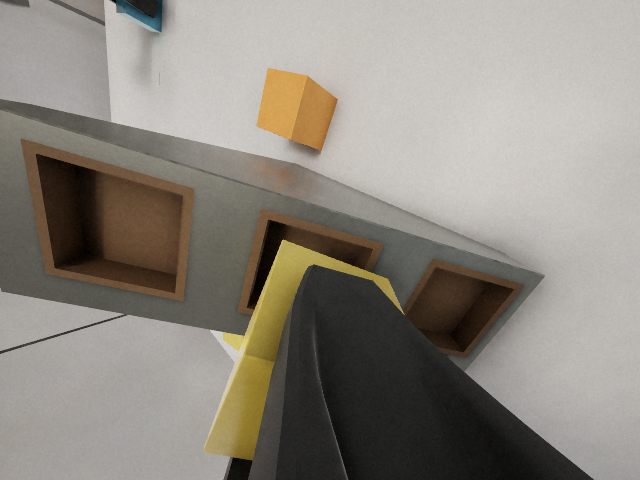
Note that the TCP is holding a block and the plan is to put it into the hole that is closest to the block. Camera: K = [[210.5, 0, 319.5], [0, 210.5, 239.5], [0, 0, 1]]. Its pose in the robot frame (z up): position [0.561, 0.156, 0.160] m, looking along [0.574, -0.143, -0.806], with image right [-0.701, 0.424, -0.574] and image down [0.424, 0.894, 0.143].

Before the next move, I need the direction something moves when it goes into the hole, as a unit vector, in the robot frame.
[0.40, -0.51, -0.76]

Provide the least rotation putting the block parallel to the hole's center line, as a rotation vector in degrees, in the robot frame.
[1, -4, 3]

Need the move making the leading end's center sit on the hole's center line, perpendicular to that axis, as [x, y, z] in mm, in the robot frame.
[1.8, -1.6, 2.0]

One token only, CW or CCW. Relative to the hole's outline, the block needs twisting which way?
CCW

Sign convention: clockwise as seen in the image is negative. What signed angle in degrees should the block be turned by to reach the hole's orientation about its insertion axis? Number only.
5

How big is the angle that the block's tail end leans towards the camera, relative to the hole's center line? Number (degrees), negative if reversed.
-4

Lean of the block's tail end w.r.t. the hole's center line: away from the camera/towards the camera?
away

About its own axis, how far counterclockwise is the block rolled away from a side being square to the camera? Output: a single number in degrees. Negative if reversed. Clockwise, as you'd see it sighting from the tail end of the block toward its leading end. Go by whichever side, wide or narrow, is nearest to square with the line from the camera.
-22

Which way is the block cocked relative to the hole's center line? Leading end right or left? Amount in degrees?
right, 3°

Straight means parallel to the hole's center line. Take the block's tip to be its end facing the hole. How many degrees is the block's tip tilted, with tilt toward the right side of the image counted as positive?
3°

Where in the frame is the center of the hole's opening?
(307, 279)

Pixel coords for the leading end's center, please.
(315, 299)

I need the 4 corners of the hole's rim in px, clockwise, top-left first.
(268, 219), (373, 249), (337, 326), (246, 307)

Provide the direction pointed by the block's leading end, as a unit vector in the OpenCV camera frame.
[0.00, -0.46, 0.89]

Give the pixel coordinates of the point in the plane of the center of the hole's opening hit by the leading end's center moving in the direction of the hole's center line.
(314, 280)

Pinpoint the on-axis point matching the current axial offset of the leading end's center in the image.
(307, 299)
